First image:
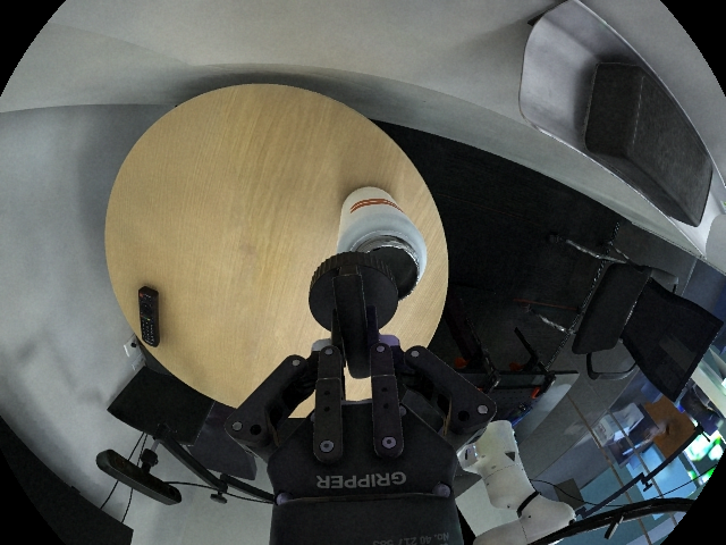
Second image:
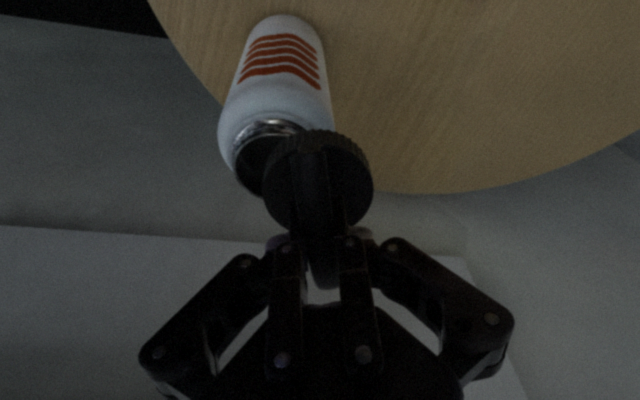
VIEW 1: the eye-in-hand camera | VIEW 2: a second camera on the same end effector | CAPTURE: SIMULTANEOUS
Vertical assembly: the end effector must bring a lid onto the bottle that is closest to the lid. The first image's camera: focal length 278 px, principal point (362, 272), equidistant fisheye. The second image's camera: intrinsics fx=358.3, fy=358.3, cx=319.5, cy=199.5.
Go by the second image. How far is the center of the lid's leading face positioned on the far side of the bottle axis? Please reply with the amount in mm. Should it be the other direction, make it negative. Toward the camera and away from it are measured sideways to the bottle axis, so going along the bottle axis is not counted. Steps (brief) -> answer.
The second image: leading end at (317, 177), bottle at (274, 170)
The first image: leading end at (353, 288), bottle at (386, 276)
Let g be the gap along the axis, d the offset away from the second image's camera, and s the offset to the right in the second image
s ≈ 28.6 mm
In the second image it looks 1.9 mm out along the axis: 0.59 g + 0.81 d - 0.08 s = 1.9
In the first image it looks 2.6 mm out along the axis: 0.46 g - 0.83 d - 0.32 s = 2.6
Solving: g = 15.1 mm, d = -5.8 mm
Answer: -5.8

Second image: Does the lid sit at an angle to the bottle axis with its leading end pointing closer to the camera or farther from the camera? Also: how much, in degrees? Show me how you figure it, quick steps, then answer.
Leading end at (317, 177)
50 mm back along its center line: (319, 225)
If it were straight, that would be at (321, 232)
The difference has a component of 6.5 px closer to the camera
At about 1.3 px/mm, that's 6.5 / 1.3 = 5.0 mm
Its tail end leans asin(5.0 / 50) = 6° that way, so its leading end points farther from the camera
Answer: 6° farther

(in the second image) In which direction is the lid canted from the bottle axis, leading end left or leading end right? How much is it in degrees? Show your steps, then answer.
Leading end at (317, 177)
50 mm back along its center line: (319, 225)
If it were straight, that would be at (321, 232)
The difference has a component of 2.0 px left
At about 1.83 px/mm, that's 2.0 / 1.83 = 1.1 mm
Its tail end leans asin(1.1 / 50) = 1° that way, so its leading end points right
Answer: 1° right
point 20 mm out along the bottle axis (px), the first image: (389, 287)
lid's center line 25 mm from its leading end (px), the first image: (353, 308)
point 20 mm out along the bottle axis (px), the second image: (273, 188)
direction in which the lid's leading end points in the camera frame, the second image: [-0.03, -0.57, 0.82]
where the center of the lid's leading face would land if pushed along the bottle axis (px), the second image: (316, 164)
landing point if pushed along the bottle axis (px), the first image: (352, 280)

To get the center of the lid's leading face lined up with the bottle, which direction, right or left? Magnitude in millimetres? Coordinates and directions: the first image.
29.2 mm right

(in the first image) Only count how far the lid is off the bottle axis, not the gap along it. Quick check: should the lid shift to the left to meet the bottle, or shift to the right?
It should shift to the right.

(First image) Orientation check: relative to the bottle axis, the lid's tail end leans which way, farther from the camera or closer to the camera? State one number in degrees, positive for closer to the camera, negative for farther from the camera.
-6

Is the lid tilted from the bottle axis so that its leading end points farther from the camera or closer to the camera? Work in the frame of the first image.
closer
